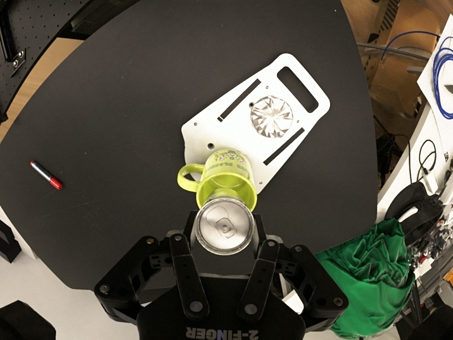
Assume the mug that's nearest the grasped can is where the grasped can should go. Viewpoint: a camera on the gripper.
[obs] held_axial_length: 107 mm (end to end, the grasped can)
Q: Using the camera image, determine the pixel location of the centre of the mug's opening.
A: (226, 199)
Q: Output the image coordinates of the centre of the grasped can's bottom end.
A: (224, 205)
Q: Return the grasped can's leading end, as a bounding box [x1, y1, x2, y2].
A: [205, 187, 242, 223]
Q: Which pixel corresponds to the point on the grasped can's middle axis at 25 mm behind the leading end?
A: (224, 209)
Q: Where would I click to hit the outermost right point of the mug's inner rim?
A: (254, 200)
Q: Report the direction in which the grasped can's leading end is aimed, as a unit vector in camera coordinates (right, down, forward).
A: [-0.01, 0.00, 1.00]
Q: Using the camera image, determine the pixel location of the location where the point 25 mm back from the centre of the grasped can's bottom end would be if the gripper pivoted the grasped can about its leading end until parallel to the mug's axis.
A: (223, 217)
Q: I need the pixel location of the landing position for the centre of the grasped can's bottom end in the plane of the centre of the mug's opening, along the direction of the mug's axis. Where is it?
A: (224, 199)
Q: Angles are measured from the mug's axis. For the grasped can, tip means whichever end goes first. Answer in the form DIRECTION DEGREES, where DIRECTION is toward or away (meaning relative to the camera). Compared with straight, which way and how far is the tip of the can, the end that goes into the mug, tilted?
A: away 26
